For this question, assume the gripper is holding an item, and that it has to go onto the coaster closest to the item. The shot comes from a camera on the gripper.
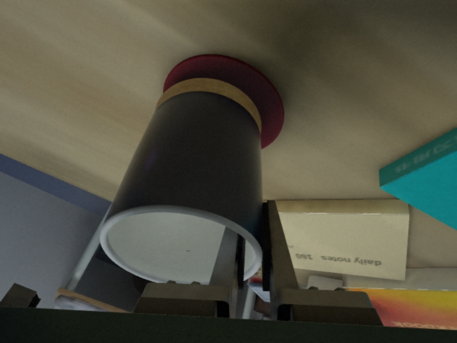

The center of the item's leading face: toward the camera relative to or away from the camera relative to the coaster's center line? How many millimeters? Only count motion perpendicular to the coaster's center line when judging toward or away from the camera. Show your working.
Leading end at (207, 126), coaster at (221, 113)
Gap along the axis ≈ 11.9 mm
Pushed straight on, it lands at (212, 115)
Its miss has a component of 5.7 px away from the camera
Scale that way ≈ 0.97 px/mm
Offset = 5.7 / 0.97 = 5.9 mm
Answer: Away, 5.9 mm
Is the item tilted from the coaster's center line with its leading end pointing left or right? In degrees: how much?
Left, 7°
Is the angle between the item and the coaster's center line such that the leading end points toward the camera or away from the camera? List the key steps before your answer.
Leading end at (207, 126)
50 mm back along its center line: (197, 177)
If it were straight, that would be at (184, 182)
The difference has a component of 7.2 px toward the camera
At about 0.84 px/mm, that's 7.2 / 0.84 = 8.6 mm
Its back end leans asin(8.6 / 50) = 10° that way, so its leading end points away from the camera
Answer: Away
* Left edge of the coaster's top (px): (162, 87)
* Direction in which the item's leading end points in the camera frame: [0.08, -0.72, 0.69]
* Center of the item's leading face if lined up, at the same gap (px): (217, 124)
